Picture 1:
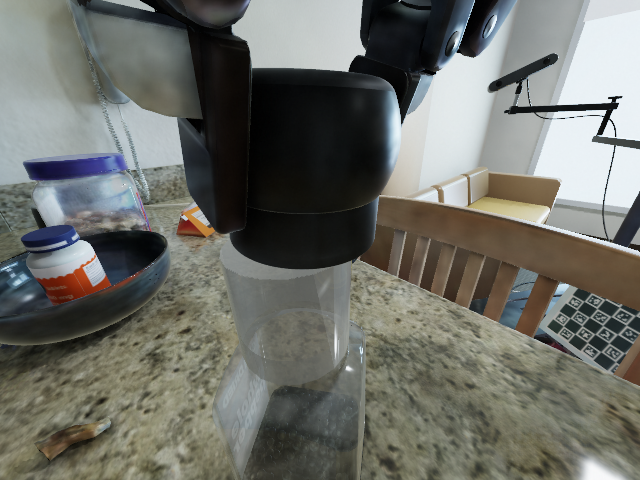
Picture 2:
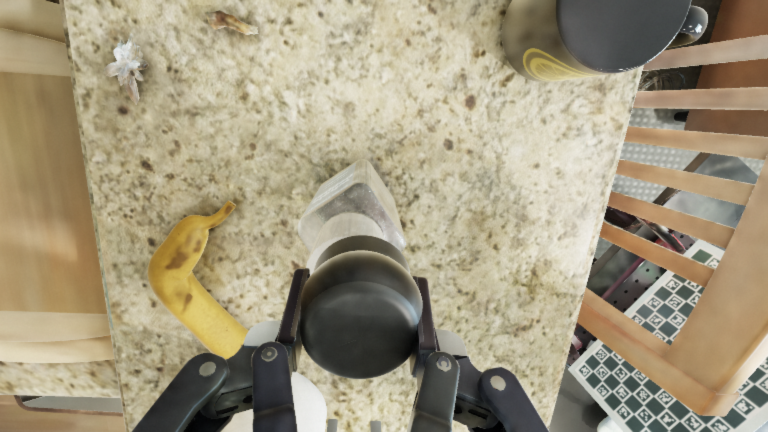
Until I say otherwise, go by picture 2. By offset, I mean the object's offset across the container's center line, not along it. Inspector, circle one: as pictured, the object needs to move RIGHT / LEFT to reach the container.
Left
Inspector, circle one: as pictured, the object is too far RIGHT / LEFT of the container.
Right
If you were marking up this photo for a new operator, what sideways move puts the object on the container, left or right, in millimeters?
Left, 7.3 mm
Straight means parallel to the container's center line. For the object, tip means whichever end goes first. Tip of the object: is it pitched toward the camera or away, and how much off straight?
Toward, 5°
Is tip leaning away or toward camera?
toward
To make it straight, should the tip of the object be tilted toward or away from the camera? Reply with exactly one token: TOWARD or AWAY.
AWAY
